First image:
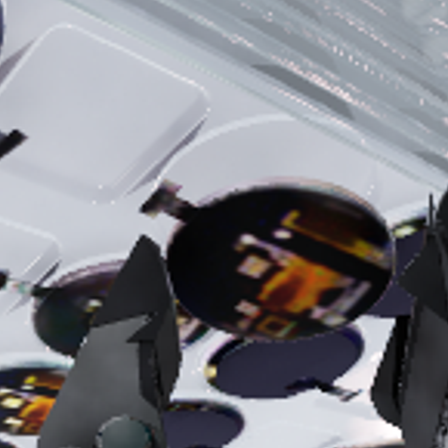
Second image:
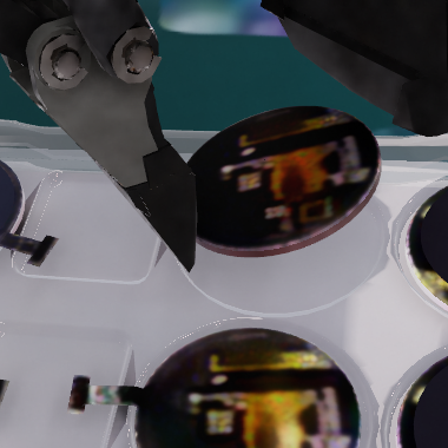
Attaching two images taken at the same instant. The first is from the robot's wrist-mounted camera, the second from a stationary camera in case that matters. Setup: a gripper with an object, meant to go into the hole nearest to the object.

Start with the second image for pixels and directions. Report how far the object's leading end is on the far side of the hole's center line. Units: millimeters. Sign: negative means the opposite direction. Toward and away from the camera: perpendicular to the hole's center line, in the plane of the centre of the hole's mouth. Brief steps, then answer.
The second image: leading end at (275, 183), hole at (277, 231)
The first image: leading end at (279, 259), hole at (267, 202)
Let g be the gap along the axis, d the offset away from the second image's camera, and s the offset to the right in the second image
s ≈ -0.4 mm
In the second image it looks 10.6 mm out along the axis: 0.7 g + 0.72 d = 10.6
In the first image it looks 11.6 mm out along the axis: 0.8 g - 0.45 d + 0.41 s = 11.6
Solving: g = 14.9 mm, d = 0.3 mm
Final answer: 0.3
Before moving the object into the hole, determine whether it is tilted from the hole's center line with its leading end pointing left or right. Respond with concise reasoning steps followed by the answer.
Leading end at (275, 183)
10 mm back along its center line: (265, 147)
If it were straight, that would be at (275, 147)
The difference has a component of 9.5 px left
At about 4.76 px/mm, that's 9.5 / 4.76 = 2.0 mm
Its tail end leans asin(2.0 / 10) = 12° that way, so its leading end points right
Final answer: right
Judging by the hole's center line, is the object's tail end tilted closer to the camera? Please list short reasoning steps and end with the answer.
Leading end at (275, 183)
10 mm back along its center line: (265, 147)
If it were straight, that would be at (275, 147)
The difference has a component of 1.2 px farther from the camera
At about 3.15 px/mm, that's 1.2 / 3.15 = 0.4 mm
Its tail end leans asin(0.4 / 10) = 2° that way, so its leading end points closer to the camera
Final answer: no
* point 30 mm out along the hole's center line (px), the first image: (294, 326)
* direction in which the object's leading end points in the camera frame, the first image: [-0.01, -0.69, 0.72]
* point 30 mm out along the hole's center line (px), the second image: (277, 128)
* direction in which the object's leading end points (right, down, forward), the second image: [0.32, 0.58, 0.75]
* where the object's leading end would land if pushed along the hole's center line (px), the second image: (276, 230)
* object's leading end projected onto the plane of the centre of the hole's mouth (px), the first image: (267, 201)
